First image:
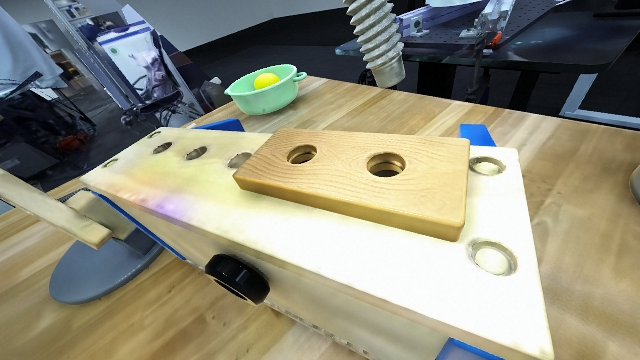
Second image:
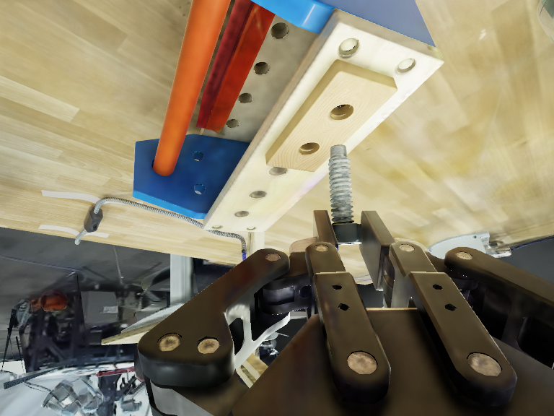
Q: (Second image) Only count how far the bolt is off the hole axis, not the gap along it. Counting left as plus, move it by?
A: -7 mm

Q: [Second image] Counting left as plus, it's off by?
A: 7 mm

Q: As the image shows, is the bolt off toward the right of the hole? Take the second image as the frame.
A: No

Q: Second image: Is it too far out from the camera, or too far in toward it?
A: Too far in toward the camera, 7 mm.

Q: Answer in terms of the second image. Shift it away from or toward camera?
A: Away

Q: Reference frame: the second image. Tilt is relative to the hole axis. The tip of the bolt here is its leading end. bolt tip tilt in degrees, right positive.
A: 9.9

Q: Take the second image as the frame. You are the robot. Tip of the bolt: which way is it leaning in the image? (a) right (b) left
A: a

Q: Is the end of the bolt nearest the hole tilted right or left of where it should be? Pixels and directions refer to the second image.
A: right

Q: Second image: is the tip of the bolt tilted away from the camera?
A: no

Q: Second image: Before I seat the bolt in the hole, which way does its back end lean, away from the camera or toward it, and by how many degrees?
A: Away from the camera, by 12.2 degrees.
